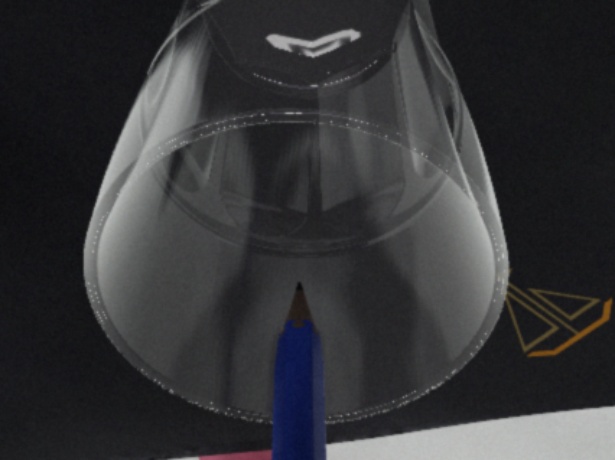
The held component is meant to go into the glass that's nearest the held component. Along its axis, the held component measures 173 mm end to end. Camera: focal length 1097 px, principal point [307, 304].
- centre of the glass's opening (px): [295, 290]
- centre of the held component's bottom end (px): [299, 282]
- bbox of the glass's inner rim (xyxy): [96, 124, 495, 420]
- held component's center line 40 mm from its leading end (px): [299, 439]
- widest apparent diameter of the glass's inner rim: 400 px
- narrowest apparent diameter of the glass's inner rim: 294 px
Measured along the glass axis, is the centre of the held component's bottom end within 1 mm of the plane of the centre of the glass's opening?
no
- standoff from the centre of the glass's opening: 4.2 mm
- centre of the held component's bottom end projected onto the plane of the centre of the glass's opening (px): [300, 267]
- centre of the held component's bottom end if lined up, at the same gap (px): [295, 305]
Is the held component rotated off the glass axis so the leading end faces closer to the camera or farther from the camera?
farther
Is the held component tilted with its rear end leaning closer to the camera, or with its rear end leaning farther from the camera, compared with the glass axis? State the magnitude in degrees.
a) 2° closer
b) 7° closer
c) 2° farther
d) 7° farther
b
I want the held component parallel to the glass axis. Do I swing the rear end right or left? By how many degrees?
left, 1°
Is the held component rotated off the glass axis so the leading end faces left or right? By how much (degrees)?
left, 1°
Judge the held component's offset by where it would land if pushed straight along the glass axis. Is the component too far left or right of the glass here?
right
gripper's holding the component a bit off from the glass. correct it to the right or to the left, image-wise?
to the left
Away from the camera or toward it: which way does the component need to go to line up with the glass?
away
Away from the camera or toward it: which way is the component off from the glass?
toward
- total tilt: 7°
